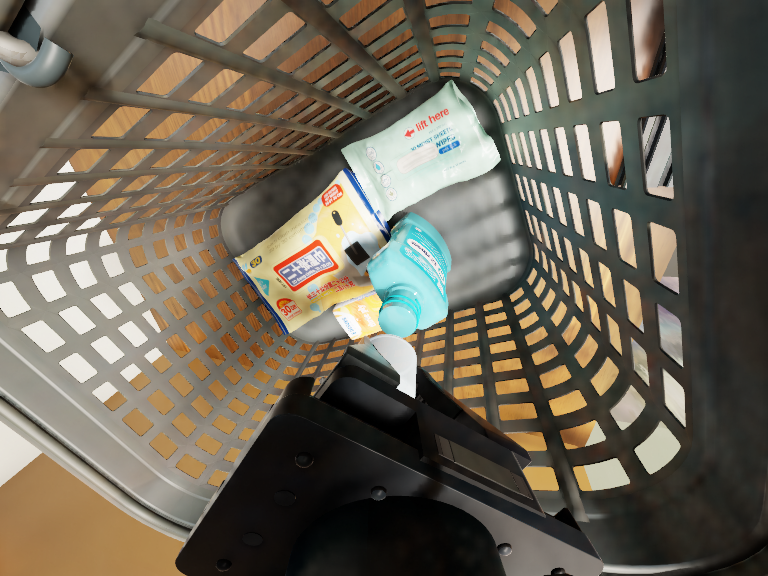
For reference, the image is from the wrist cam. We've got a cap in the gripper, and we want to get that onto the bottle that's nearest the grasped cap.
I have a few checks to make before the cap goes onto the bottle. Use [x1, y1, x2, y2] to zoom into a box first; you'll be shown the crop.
[330, 280, 430, 380]
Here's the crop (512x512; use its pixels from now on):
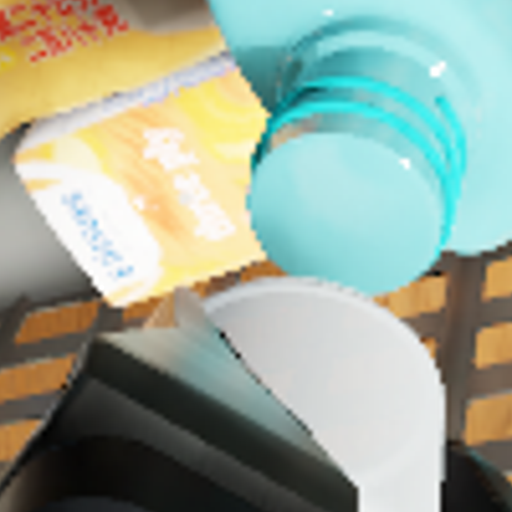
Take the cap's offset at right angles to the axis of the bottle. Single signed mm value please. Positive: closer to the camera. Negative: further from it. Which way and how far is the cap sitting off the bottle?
-5.6
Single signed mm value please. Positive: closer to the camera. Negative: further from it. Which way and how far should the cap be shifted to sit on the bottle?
5.6
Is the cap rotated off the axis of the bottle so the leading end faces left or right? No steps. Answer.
left
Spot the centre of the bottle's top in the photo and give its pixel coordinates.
[340, 221]
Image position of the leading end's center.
[298, 376]
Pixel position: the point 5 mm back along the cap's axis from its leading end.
[294, 406]
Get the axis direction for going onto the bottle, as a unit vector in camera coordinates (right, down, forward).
[0.23, -0.48, 0.85]
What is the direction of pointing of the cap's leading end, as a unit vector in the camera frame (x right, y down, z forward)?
[0.10, -0.49, 0.86]
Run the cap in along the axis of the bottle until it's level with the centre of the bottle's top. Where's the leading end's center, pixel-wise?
[337, 256]
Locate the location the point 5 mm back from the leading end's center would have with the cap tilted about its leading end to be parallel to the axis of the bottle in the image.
[288, 405]
